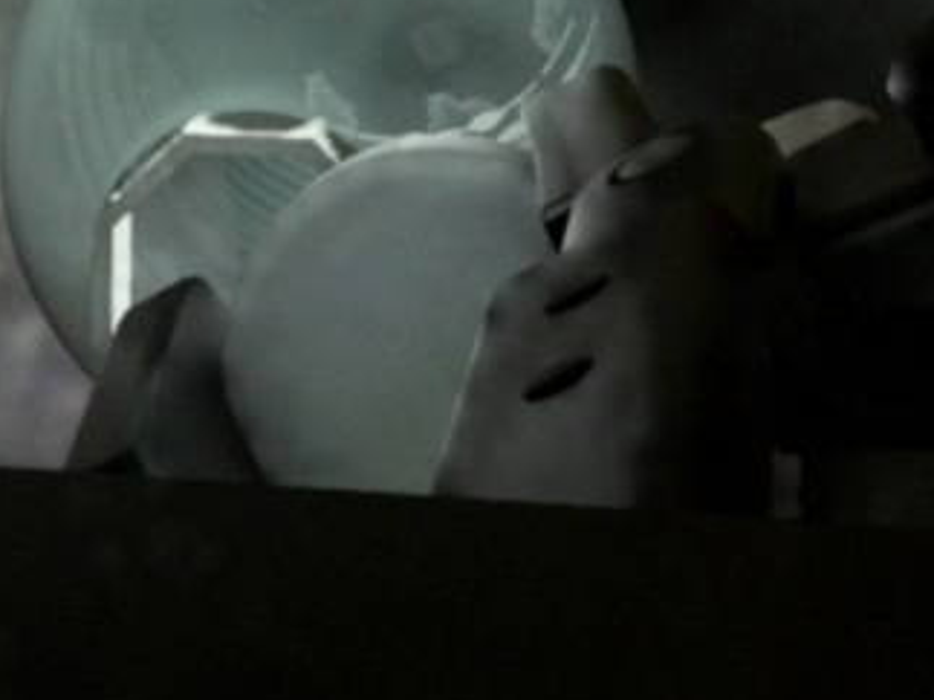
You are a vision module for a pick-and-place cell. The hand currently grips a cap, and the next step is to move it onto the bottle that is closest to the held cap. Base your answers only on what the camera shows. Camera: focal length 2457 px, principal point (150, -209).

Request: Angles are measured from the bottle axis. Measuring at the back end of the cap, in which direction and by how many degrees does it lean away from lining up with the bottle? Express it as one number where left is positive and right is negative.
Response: +4°
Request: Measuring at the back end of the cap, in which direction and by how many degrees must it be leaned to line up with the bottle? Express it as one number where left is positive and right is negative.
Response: -4°
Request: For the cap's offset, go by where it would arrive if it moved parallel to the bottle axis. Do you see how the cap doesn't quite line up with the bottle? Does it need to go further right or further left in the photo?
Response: It needs to go further left.
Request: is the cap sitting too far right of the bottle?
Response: yes
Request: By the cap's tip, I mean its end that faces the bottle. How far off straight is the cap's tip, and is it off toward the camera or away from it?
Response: 5°, away from the camera
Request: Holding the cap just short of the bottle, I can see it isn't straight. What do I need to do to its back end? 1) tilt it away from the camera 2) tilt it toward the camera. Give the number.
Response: 1
